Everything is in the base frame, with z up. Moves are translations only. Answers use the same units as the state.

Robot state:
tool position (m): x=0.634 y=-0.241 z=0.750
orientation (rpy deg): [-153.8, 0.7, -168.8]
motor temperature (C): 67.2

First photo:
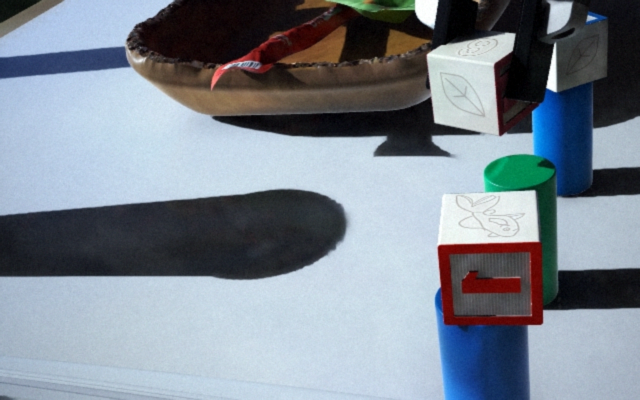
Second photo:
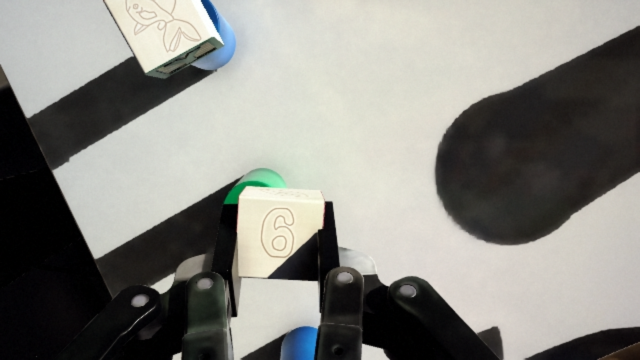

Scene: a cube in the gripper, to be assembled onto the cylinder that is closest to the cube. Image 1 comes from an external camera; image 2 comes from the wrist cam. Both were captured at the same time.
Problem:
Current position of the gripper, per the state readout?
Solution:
x=0.634 y=-0.241 z=0.750
